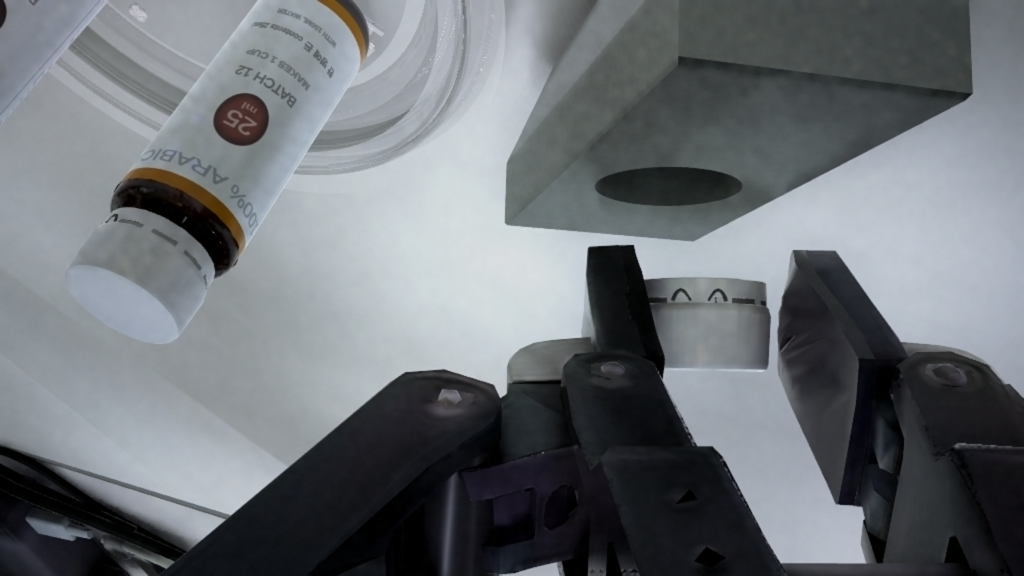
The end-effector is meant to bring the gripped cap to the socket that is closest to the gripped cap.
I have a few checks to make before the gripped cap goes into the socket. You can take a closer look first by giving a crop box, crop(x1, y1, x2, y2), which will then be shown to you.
crop(490, 30, 880, 420)
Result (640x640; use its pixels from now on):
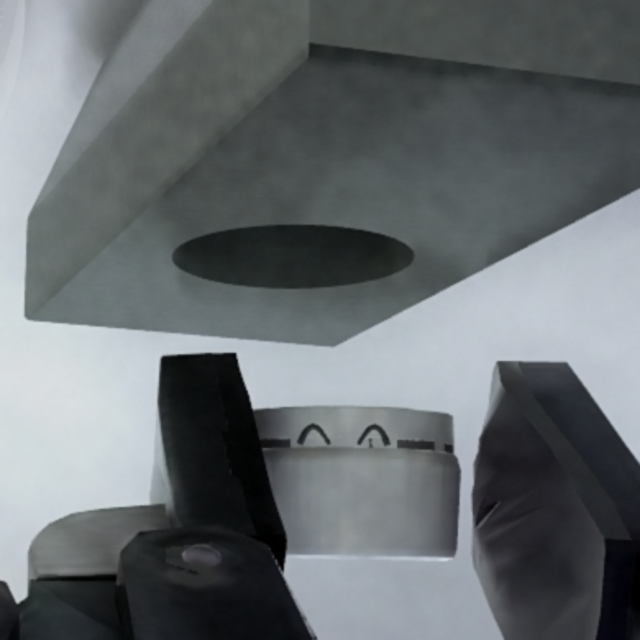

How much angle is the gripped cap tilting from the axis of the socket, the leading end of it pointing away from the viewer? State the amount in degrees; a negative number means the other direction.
-6

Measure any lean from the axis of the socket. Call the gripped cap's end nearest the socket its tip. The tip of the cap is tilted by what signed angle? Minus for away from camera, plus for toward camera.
+6°

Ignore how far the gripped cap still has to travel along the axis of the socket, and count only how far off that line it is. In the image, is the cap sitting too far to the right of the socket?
Yes

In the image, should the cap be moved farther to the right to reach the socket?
No

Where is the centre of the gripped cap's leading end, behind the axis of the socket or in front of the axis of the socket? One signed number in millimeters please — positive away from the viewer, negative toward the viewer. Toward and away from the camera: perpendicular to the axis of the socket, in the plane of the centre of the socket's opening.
-0.6
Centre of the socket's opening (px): (291, 258)
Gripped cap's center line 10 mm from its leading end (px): (340, 520)
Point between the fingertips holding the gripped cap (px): (342, 453)
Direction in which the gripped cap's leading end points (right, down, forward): [0.02, -1.00, 0.07]
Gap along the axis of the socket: 15.5 mm
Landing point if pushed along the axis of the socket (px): (341, 256)
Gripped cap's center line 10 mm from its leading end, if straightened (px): (341, 519)
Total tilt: 6°
